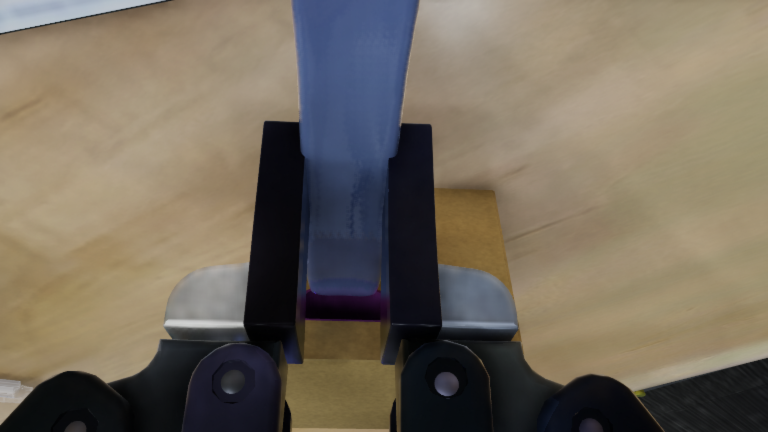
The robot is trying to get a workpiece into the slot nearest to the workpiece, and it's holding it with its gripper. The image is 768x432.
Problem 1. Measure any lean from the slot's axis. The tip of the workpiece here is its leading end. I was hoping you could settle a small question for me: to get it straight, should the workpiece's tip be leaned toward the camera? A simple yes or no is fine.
Yes

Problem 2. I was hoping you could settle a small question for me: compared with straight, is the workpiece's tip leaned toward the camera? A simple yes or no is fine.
No

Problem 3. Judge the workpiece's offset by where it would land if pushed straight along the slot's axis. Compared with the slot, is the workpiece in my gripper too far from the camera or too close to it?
It's too far from the camera.

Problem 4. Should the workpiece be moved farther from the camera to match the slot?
No

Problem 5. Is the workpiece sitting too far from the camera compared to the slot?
Yes
